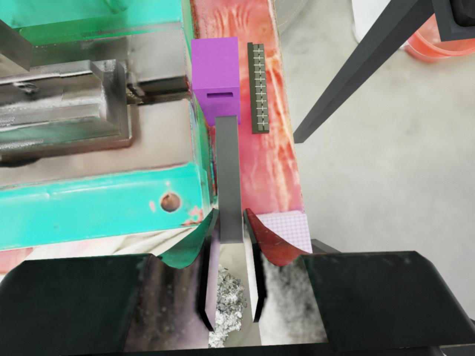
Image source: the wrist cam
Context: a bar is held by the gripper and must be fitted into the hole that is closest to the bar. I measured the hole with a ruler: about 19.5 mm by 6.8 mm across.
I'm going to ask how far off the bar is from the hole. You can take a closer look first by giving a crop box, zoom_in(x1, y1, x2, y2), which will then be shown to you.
zoom_in(150, 70, 300, 220)
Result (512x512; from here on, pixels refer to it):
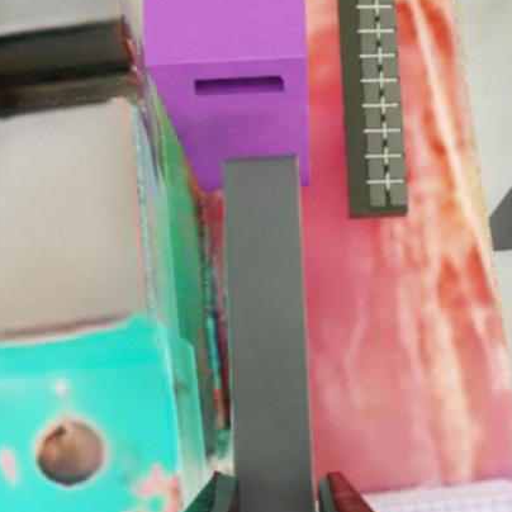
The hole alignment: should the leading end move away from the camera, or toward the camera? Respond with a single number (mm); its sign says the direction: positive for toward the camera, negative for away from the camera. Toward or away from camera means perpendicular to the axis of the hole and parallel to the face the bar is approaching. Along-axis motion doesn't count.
+8.3
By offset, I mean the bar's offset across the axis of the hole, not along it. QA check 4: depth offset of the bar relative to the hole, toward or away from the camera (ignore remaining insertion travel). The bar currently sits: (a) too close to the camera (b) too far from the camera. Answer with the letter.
b
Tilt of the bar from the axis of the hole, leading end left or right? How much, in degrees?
0°
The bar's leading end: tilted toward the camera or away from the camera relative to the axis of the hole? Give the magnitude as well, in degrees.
1° away
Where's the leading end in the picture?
(260, 157)
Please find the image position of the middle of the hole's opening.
(238, 85)
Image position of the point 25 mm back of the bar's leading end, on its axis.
(264, 266)
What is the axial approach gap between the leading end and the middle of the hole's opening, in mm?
12.4
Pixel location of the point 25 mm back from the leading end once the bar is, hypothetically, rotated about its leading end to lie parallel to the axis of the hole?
(264, 267)
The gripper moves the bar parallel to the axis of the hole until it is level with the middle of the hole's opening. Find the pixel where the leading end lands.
(258, 104)
